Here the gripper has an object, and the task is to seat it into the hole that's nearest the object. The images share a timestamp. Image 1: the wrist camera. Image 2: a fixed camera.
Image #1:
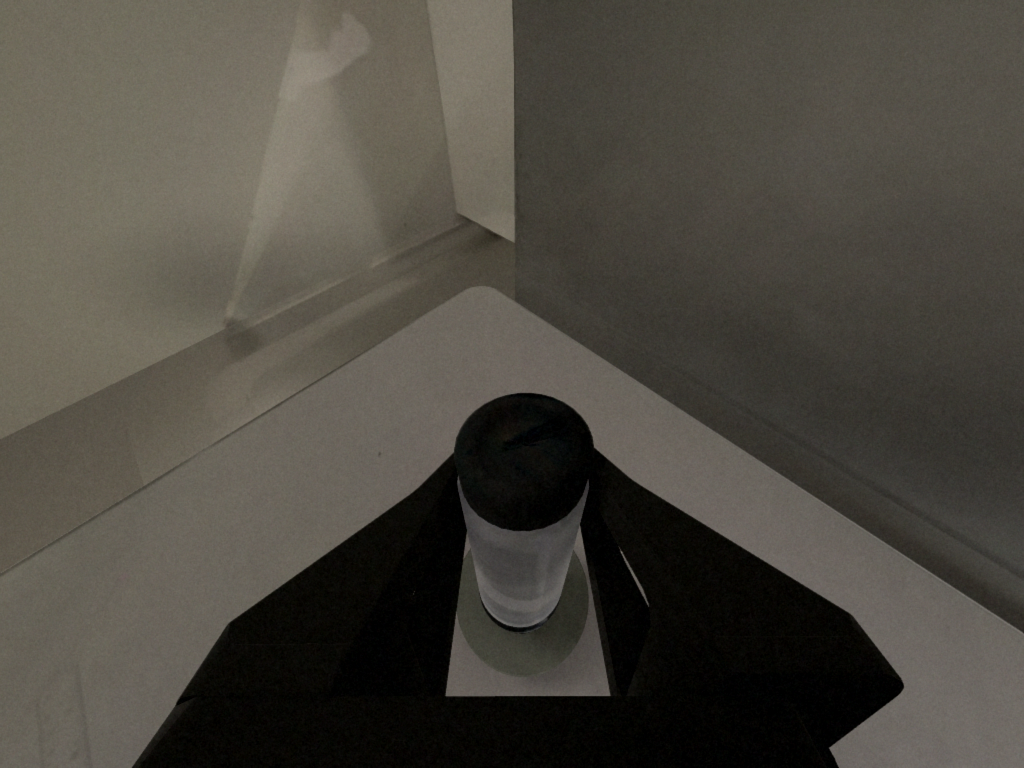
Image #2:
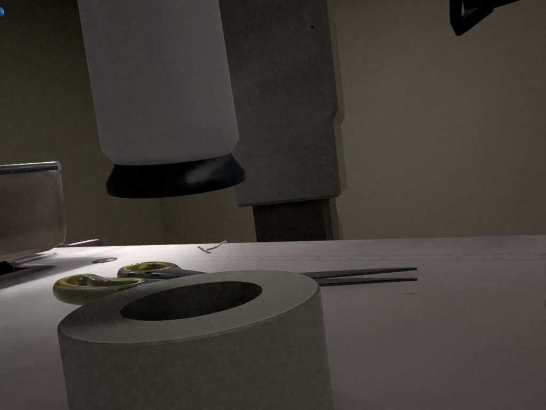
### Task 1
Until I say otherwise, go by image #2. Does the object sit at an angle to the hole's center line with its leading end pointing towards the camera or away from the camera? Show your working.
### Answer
If it were straight, the object would be seen about 89° from end-on
It's seen about 81° from end-on
Its top leans 89 - 81 = 8° towards the camera, so its leading end points away from the camera
Answer: Away
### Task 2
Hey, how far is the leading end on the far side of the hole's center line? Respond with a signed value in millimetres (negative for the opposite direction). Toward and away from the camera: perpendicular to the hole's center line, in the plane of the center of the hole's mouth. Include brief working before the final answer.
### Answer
Leading end at x=177, y=184, hole at x=192, y=298
Gap along the axis ≈ 37.2 mm
Pushed straight in, it lands at x=193, y=298
Its miss has a component of 0.3 px away from the camera
Scale that way ≈ 0.71 px/mm
Offset = 0.3 / 0.71 = 0.4 mm
Answer: 0.4
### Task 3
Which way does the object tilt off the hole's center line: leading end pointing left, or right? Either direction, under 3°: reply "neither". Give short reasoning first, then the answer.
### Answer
Leading end at x=177, y=184
50 mm back along its center line: x=159, y=19
If it were straight, that would be at x=156, y=24
The difference has a component of 3.8 px right
At about 3.33 px/mm, that's 3.8 / 3.33 = 1.1 mm
Its top leans asin(1.1 / 50) = 1° that way, so its leading end points left
Answer: neither
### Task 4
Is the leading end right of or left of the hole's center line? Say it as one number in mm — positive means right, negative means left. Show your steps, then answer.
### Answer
Leading end at x=177, y=184, hole at x=192, y=298
Gap along the axis ≈ 37.2 mm
Pushed straight in, it lands at x=193, y=298
Its miss has a component of 0.4 px right
Scale that way ≈ 3.14 px/mm
Offset = 0.4 / 3.14 = 0.1 mm
Answer: 0.1
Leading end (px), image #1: x=520, y=583
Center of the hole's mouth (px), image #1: x=521, y=589
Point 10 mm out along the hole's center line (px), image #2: x=188, y=268
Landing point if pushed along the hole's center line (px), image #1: x=521, y=590
